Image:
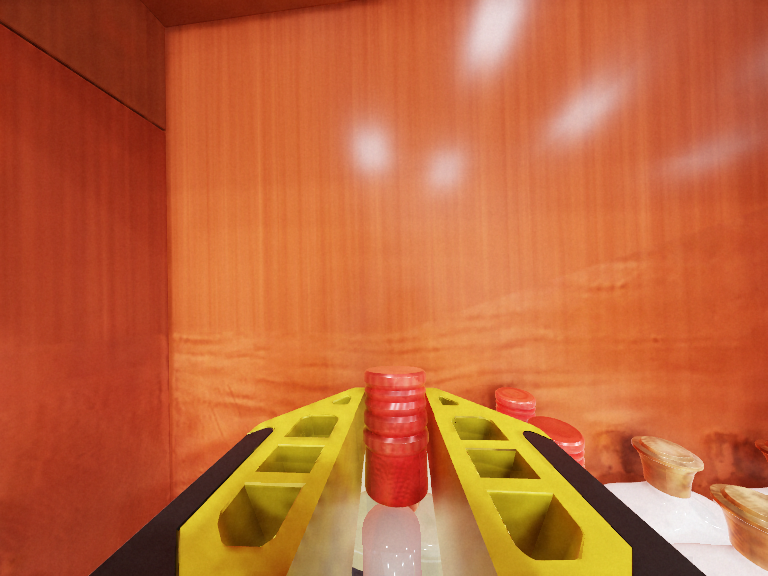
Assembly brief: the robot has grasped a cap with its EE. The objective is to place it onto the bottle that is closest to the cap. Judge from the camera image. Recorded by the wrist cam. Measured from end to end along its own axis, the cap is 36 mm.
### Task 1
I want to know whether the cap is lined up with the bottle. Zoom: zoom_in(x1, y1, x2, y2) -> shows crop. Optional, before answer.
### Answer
zoom_in(230, 226, 580, 576)
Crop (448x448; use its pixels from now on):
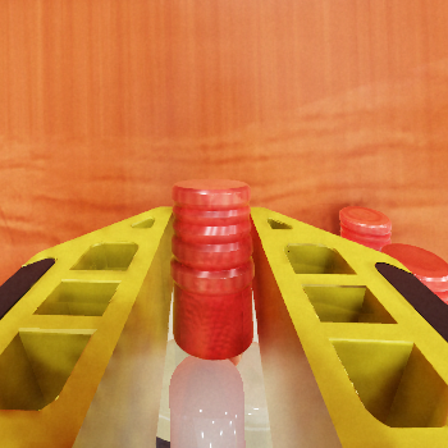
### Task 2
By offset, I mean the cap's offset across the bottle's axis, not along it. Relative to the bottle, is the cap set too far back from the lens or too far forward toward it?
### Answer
Too far back from the lens, 3 mm.
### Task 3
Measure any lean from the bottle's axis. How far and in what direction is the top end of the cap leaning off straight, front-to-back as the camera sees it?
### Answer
12° away from the camera
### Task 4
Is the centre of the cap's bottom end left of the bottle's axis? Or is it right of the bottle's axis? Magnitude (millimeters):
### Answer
2 mm right
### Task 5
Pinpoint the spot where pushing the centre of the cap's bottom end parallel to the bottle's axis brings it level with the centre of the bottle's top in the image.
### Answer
(214, 375)
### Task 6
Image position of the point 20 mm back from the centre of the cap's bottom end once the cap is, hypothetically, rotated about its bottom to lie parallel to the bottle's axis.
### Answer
(211, 254)
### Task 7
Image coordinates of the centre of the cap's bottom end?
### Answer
(213, 332)
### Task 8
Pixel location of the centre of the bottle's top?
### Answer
(206, 385)
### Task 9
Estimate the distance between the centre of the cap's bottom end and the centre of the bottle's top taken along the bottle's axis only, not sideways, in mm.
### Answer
11
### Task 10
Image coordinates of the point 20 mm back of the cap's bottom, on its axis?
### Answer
(211, 247)
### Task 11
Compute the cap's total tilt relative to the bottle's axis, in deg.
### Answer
12
